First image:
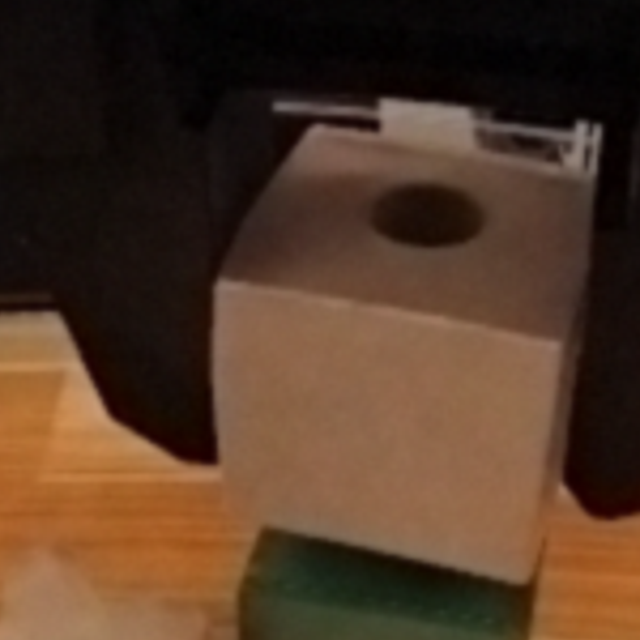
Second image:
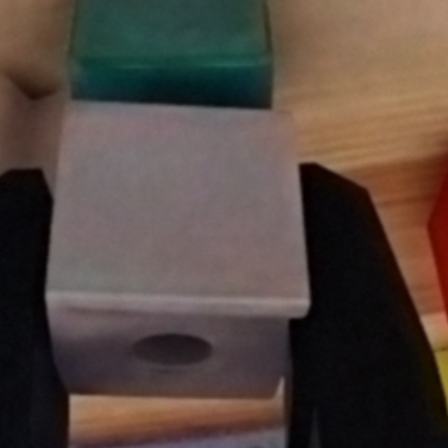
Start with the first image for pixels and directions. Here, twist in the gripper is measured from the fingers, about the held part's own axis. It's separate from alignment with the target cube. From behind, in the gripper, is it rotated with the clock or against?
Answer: with
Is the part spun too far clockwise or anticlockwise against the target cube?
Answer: clockwise
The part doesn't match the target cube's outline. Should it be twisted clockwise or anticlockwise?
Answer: anticlockwise
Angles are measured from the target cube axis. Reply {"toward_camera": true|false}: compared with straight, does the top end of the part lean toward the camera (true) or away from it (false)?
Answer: {"toward_camera": true}
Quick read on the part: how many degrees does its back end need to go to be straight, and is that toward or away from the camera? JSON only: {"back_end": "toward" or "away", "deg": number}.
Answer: {"back_end": "away", "deg": 6}
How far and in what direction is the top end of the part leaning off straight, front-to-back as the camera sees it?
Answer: 6° toward the camera
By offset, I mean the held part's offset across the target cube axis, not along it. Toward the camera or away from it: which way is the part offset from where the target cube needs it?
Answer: Away
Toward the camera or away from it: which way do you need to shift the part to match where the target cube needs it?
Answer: Toward
